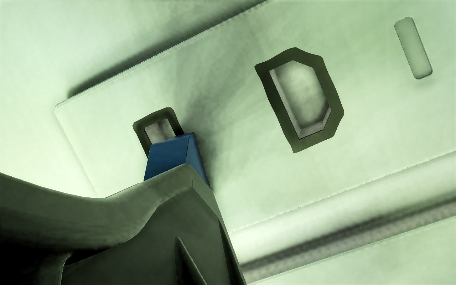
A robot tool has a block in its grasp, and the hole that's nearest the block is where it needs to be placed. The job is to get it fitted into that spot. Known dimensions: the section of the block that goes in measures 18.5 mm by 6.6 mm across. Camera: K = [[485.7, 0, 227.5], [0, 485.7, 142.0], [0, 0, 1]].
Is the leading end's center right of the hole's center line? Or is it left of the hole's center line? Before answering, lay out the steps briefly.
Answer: Leading end at [191, 168], hole at [171, 156]
Gap along the axis ≈ 0.9 mm
Pushed straight in, it lands at [192, 167]
Its miss has a component of 20.9 px right
Scale that way ≈ 3.72 px/mm
Offset = 20.9 / 3.72 = 5.6 mm
Final answer: right

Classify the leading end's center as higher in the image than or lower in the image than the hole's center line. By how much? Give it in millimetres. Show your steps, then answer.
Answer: Leading end at [191, 168], hole at [171, 156]
Gap along the axis ≈ 0.9 mm
Pushed straight in, it lands at [192, 167]
Its miss has a component of 9.7 px down in the image
Scale that way ≈ 3.68 px/mm
Offset = 9.7 / 3.68 = 2.6 mm
Final answer: 2.6 mm lower

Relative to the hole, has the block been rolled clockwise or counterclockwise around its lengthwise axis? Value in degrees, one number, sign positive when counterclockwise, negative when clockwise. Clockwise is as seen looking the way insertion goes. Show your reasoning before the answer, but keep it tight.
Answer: Across its leading end, its midline runs from [179, 171] to [203, 165]
Matched to the hole, that would run from [180, 173] to [202, 163]
So it's rolled about 11° clockwise
Final answer: -11
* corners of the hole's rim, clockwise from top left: [142, 128], [167, 117], [199, 184], [175, 194]
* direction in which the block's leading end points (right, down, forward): [0.11, -0.27, 0.96]
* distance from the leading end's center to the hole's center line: 6.2 mm
